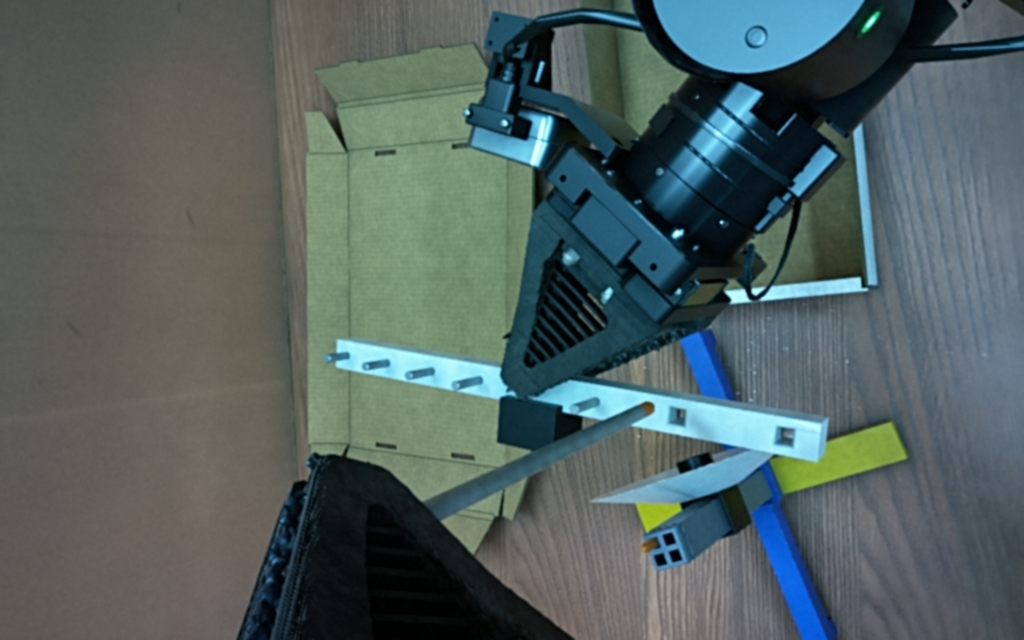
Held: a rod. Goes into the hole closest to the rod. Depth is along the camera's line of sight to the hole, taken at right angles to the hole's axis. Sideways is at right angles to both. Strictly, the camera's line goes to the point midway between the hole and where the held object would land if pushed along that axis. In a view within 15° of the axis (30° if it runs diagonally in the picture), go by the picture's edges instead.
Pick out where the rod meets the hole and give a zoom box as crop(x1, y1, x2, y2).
crop(600, 370, 700, 470)
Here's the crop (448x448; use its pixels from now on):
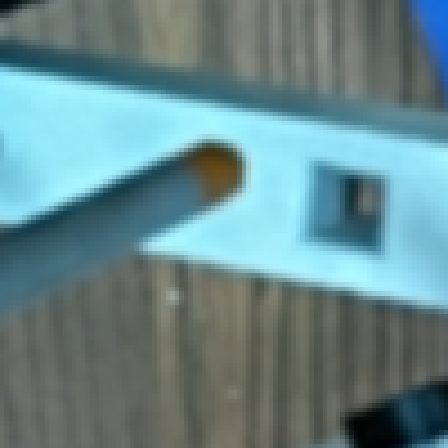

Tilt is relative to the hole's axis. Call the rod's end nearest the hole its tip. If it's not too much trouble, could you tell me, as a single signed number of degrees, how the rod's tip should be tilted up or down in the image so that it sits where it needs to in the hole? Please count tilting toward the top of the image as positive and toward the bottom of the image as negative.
-2°

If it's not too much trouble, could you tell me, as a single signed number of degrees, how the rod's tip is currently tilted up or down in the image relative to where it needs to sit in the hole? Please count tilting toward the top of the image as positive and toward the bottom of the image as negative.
+2°

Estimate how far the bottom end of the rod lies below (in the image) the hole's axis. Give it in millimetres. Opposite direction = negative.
-7

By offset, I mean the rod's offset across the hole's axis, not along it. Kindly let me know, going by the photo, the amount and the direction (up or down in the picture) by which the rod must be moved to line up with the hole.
Down, 7 mm

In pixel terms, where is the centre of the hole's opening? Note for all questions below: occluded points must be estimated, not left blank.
(344,209)

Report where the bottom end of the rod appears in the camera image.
(233,163)

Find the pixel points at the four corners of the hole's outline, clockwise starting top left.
(312,167), (383,179), (376,252), (305,239)

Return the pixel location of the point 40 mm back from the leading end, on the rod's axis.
(43,253)

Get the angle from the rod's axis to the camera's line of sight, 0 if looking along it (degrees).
22 degrees

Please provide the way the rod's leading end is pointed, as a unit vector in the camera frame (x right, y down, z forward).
[0.49, -0.07, 0.87]

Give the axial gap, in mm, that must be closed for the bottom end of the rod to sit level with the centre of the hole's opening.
22 mm

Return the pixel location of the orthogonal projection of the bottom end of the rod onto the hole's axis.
(253,249)

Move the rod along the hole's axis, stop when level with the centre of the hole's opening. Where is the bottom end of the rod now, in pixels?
(324,128)

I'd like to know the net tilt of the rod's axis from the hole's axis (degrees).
2 degrees
